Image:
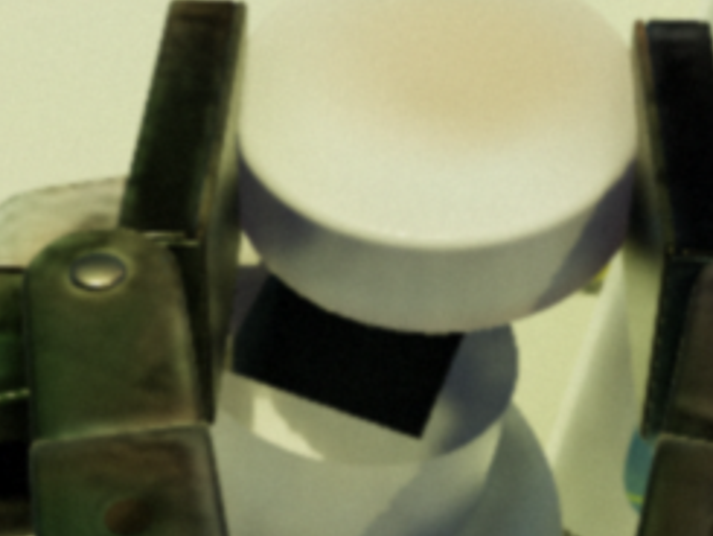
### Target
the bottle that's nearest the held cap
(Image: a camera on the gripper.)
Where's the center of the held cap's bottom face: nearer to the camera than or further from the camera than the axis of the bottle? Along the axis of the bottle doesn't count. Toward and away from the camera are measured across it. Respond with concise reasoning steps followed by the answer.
Leading end at (436, 178), bottle at (351, 334)
Gap along the axis ≈ 16.9 mm
Pushed straight on, it lands at (403, 301)
Its miss has a component of 44.8 px further from the camera
Scale that way ≈ 6.71 px/mm
Offset = 44.8 / 6.71 = 6.7 mm
=> further
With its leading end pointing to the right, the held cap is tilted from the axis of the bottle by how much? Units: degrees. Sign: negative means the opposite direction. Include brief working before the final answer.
Leading end at (436, 178)
10 mm back along its center line: (438, 105)
If it were straight, that would be at (458, 99)
The difference has a component of 17.8 px to the left
At about 10.52 px/mm, that's 17.8 / 10.52 = 1.7 mm
Its top leans asin(1.7 / 10) = 10° that way, so its leading end points to the right
=> 10
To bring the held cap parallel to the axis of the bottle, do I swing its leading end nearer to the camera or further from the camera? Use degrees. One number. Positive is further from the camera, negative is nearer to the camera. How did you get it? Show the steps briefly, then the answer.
If it were straight, the held cap would be seen about 51° from end-on
It's seen about 44° from end-on
Its top leans 51 - 44 = 7° nearer to the camera, so its leading end points further from the camera
=> -7
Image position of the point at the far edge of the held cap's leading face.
(465, 44)
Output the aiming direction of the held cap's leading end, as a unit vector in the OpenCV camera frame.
[-0.04, 0.70, 0.71]
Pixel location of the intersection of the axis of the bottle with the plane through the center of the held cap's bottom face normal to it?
(382, 209)
